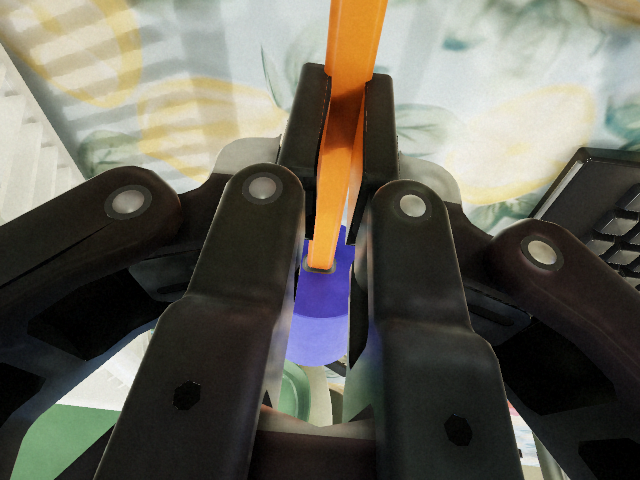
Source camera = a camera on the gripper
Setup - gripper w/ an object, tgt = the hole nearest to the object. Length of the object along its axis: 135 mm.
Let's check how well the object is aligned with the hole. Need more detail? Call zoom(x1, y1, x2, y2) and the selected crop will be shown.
zoom(270, 190, 380, 300)
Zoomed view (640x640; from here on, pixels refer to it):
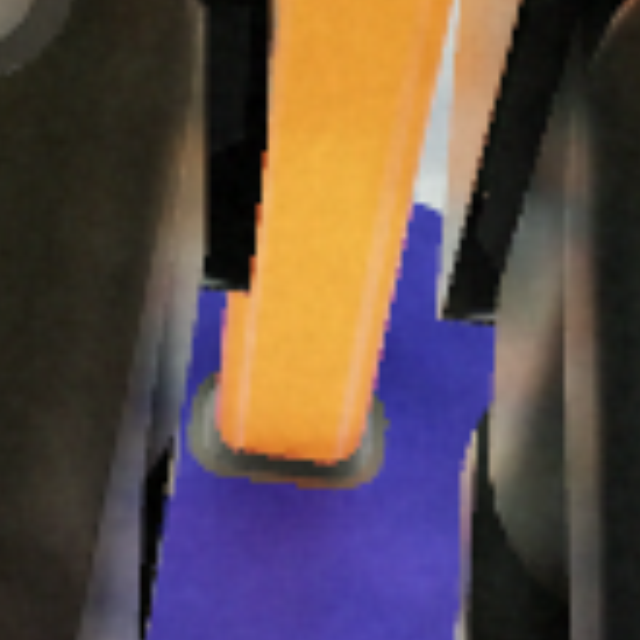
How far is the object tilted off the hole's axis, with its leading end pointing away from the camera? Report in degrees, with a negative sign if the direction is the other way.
5
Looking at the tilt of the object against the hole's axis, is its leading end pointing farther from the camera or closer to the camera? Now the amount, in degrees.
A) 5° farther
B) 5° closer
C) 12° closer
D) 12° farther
A
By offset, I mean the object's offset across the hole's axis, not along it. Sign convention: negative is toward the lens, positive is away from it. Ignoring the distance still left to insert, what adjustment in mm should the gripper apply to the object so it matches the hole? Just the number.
1.5
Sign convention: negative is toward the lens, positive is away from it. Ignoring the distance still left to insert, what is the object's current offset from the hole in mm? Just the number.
-1.5
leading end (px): (288, 429)
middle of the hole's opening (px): (288, 427)
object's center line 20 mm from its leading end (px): (311, 277)
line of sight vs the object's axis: 31°
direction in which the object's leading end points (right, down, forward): [-0.08, 0.57, 0.82]
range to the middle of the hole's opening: 14.9 cm
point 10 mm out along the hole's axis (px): (298, 347)
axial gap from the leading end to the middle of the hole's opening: 1.8 mm
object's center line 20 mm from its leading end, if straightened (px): (310, 258)
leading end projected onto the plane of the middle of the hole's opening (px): (286, 443)
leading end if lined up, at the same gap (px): (289, 413)
